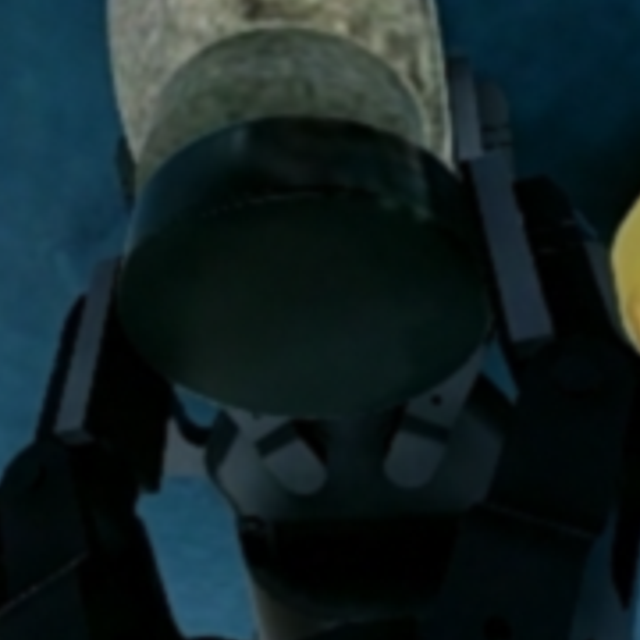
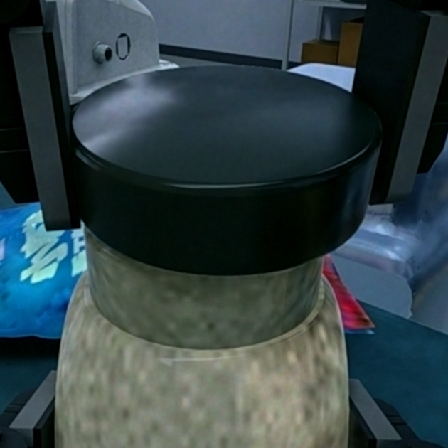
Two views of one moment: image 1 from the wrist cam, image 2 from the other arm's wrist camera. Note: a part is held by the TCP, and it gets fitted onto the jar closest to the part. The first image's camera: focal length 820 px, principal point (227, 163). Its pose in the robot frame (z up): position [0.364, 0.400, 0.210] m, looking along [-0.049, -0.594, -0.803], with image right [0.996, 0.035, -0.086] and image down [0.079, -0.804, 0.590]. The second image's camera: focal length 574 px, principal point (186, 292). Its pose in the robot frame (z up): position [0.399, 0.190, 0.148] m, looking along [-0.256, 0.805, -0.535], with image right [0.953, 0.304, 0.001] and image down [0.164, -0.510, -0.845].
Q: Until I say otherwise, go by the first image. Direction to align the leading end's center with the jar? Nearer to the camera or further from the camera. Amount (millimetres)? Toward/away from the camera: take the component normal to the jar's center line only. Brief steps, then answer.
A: The first image: leading end at (301, 242), jar at (281, 202)
The second image: leading end at (219, 193), jar at (204, 217)
Let g be the gap along the axis, d the offset away from the first image's camera, and s the offset to the right in the first image
s ≈ 3.8 mm
In the first image it looks 6.9 mm out along the axis: 0.63 g + 0.78 d - 0.02 s = 6.9
In the second image it looks 5.1 mm out along the axis: 0.91 g - 0.41 d - 0.09 s = 5.1
Solving: g = 7.3 mm, d = 3.0 mm
Answer: Nearer, 3.0 mm

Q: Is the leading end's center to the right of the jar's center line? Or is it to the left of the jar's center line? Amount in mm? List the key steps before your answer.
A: Leading end at (301, 242), jar at (281, 202)
Gap along the axis ≈ 7.4 mm
Pushed straight on, it lands at (301, 215)
Its miss has a component of 20.8 px to the right
Scale that way ≈ 5.45 px/mm
Offset = 20.8 / 5.45 = 3.8 mm
Answer: Right, 3.8 mm

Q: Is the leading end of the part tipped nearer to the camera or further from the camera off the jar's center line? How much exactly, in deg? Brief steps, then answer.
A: If it were straight, the part would be seen about 42° from end-on
It's seen about 48° from end-on
Its back end leans 48 - 42 = 6° further from the camera, so its leading end points nearer to the camera
Answer: Nearer, 6 degrees
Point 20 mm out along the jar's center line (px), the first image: (277, 279)
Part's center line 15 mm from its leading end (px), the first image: (301, 310)
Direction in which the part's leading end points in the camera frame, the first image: [0.07, -0.68, 0.73]
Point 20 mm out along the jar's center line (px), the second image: (206, 129)
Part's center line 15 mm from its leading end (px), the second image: (221, 126)
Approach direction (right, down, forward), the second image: [0.00, 0.84, 0.54]
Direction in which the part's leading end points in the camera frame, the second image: [0.01, 0.78, 0.63]
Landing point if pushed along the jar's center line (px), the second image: (218, 224)
